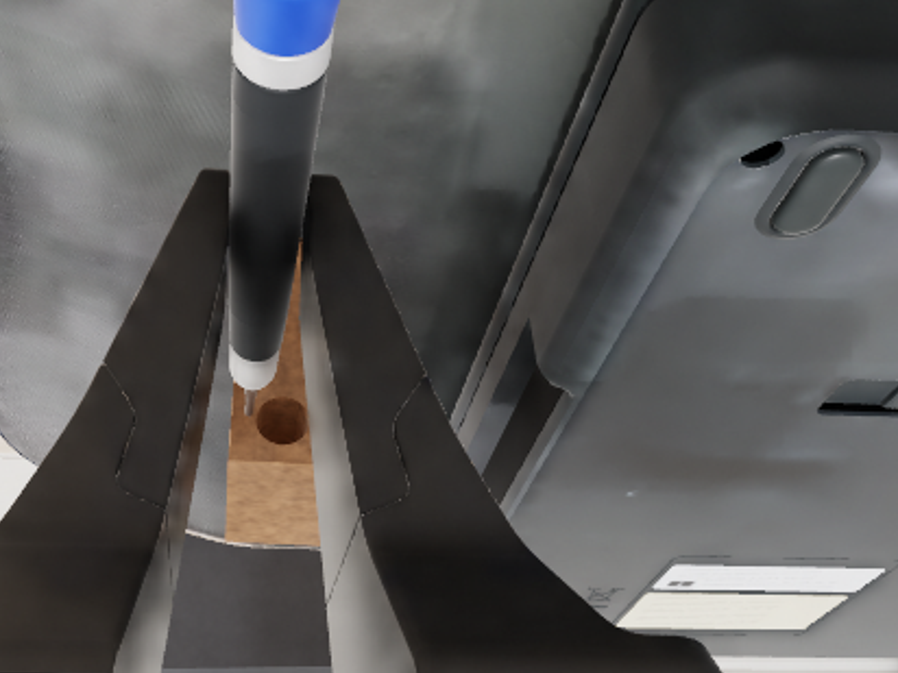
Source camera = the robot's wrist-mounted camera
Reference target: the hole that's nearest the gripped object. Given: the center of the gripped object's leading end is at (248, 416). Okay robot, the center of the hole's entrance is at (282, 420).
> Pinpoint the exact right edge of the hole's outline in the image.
(309, 422)
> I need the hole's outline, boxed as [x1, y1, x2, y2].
[256, 397, 309, 444]
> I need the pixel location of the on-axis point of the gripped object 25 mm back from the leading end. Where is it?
(254, 353)
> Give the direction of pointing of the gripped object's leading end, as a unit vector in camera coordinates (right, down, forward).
[-0.09, 0.54, 0.83]
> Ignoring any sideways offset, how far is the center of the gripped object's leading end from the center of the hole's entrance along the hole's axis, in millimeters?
1.1 mm
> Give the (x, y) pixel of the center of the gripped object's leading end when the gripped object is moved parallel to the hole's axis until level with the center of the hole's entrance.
(248, 419)
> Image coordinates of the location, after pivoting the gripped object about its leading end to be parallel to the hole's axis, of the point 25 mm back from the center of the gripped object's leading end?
(253, 344)
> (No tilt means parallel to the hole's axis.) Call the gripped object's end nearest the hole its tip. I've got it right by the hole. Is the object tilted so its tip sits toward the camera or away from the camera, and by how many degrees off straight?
Tip away from the camera, 4°
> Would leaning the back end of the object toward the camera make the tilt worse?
Yes
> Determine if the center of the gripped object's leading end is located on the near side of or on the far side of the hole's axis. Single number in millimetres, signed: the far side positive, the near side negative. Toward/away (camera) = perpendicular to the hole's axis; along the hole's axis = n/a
-0.4
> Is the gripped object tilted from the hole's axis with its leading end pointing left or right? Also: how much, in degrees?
Left, 1°
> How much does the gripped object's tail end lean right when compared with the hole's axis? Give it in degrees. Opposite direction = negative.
1
